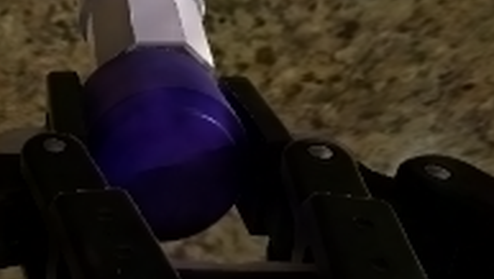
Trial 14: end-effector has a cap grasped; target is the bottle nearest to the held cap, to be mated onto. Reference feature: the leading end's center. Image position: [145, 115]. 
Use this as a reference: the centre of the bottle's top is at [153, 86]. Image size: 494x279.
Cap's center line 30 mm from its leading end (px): [170, 177]
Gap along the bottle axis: 9.4 mm
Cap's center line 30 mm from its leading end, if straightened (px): [162, 217]
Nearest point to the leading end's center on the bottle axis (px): [158, 113]
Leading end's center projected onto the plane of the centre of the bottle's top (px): [140, 89]
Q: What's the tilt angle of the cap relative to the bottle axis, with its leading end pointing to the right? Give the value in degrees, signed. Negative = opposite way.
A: -6
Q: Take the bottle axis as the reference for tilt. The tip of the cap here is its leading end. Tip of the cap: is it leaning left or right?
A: Left.
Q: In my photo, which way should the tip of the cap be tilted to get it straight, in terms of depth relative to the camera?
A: Toward the camera
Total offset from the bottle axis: 3.3 mm
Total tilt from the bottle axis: 21°
